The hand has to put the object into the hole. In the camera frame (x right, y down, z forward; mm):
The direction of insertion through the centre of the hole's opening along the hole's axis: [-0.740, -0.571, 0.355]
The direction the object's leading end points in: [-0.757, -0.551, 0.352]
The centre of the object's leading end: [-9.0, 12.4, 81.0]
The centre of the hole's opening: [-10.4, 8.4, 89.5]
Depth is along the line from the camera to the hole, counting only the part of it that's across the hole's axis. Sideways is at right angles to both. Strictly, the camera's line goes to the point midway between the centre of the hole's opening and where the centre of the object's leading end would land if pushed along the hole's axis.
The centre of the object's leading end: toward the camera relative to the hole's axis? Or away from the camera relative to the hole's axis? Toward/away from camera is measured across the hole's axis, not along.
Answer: toward
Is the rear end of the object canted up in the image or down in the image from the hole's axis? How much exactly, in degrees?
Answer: 2 deg up
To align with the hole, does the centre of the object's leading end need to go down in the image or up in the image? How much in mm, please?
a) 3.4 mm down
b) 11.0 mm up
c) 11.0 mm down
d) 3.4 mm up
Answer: d
